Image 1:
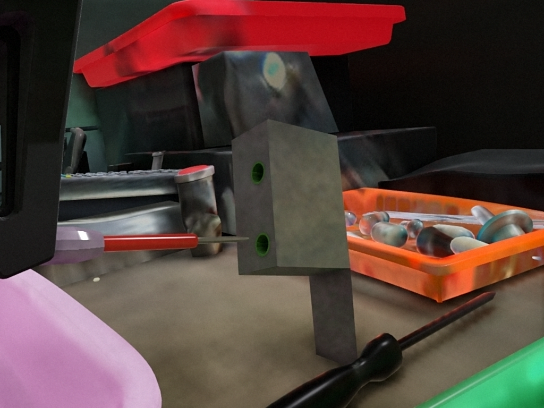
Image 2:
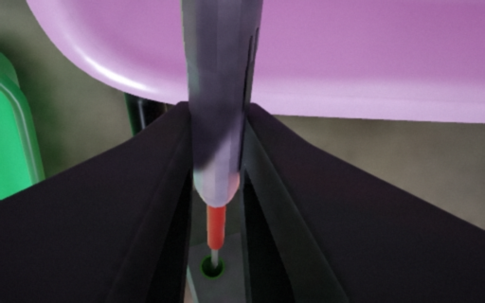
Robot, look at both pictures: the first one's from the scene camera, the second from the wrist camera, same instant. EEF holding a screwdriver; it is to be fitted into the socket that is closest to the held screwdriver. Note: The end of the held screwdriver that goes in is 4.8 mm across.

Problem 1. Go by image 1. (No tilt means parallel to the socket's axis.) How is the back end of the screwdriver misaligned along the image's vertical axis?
Tilted down

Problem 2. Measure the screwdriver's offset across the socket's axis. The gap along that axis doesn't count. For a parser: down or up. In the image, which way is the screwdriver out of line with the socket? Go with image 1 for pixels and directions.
up

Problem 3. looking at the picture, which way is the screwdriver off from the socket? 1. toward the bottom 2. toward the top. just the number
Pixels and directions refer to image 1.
2

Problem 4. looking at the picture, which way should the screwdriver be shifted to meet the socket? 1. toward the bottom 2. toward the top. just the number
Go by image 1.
1
